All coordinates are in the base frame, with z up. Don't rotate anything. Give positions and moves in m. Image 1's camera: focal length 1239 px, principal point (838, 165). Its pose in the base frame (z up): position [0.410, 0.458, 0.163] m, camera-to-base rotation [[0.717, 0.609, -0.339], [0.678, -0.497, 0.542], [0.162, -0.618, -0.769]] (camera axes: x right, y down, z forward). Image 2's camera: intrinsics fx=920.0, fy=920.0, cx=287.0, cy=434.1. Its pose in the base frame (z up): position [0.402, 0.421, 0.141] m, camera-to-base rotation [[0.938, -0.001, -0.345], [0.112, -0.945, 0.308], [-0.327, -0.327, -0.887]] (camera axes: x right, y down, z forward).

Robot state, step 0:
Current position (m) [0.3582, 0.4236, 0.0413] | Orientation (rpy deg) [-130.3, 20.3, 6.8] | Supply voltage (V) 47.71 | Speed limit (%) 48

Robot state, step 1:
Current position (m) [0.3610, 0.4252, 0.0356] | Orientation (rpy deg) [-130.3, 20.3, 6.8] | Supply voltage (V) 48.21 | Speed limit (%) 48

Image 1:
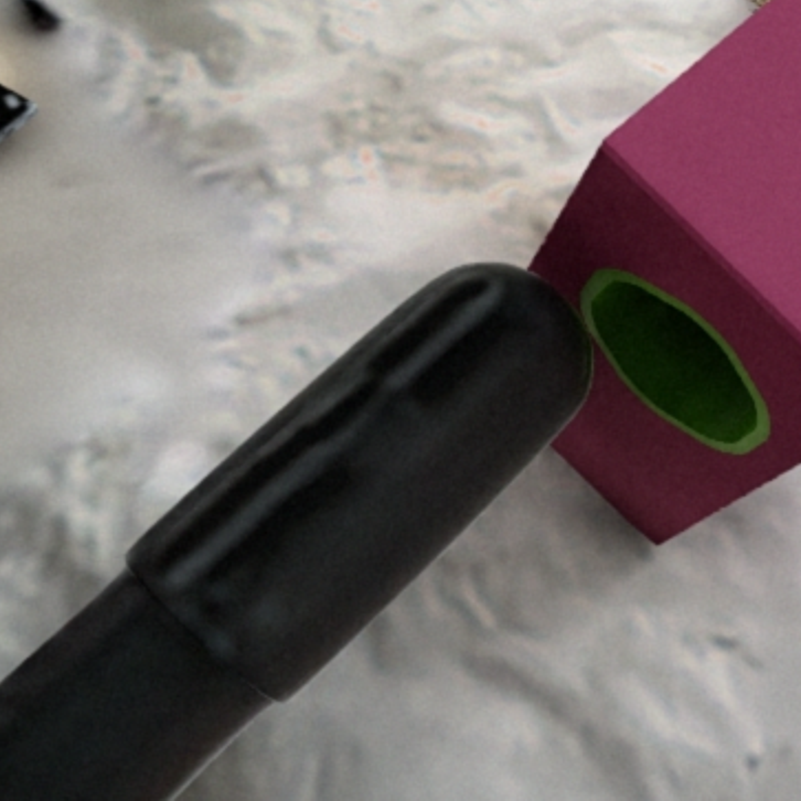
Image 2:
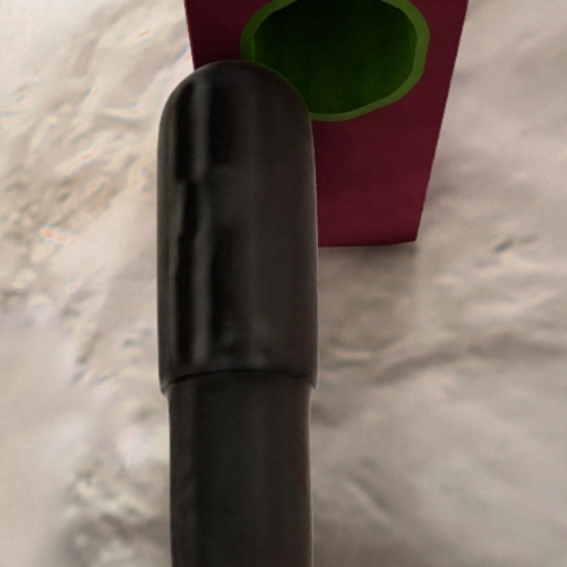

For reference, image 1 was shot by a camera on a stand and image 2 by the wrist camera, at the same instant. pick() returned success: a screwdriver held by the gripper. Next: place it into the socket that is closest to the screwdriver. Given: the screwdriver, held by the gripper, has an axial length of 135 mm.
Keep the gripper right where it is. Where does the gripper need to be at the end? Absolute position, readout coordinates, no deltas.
[0.3610, 0.4252, 0.0356]
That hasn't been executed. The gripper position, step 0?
[0.3582, 0.4236, 0.0413]
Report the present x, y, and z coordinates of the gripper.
[0.3610, 0.4252, 0.0356]
